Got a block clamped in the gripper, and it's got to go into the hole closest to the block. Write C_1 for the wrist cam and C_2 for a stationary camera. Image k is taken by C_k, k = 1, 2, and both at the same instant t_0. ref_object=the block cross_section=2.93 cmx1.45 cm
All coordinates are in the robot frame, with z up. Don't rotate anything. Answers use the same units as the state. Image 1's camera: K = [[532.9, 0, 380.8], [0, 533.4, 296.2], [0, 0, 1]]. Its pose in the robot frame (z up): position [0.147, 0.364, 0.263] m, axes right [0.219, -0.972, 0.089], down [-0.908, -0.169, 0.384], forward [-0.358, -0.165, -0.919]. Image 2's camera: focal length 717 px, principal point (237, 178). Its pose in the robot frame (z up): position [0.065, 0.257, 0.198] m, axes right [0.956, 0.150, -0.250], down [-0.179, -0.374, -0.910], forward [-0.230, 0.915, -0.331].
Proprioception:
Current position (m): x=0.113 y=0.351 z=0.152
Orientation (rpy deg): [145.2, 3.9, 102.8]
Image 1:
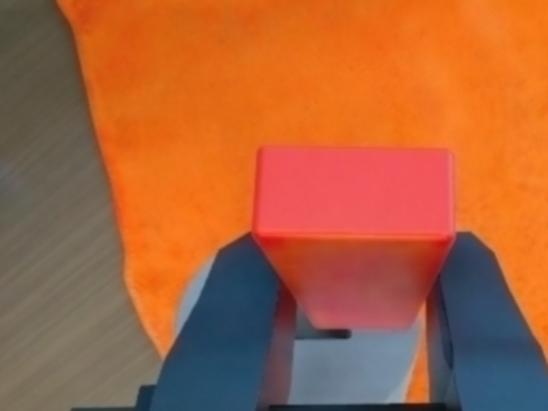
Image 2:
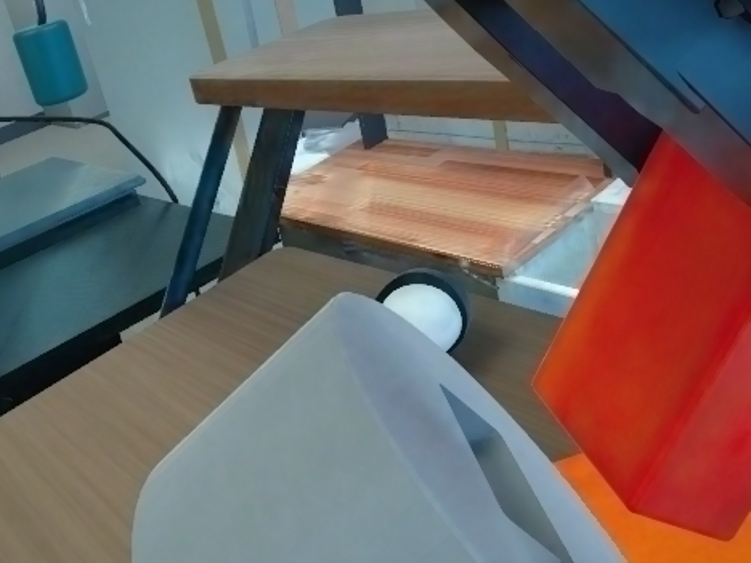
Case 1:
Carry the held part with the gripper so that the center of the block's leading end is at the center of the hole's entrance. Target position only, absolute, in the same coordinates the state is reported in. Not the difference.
x=0.099 y=0.369 z=0.135

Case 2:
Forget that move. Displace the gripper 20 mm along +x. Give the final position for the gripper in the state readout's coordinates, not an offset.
x=0.133 y=0.351 z=0.152

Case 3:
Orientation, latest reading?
[145.2, 3.9, 102.8]
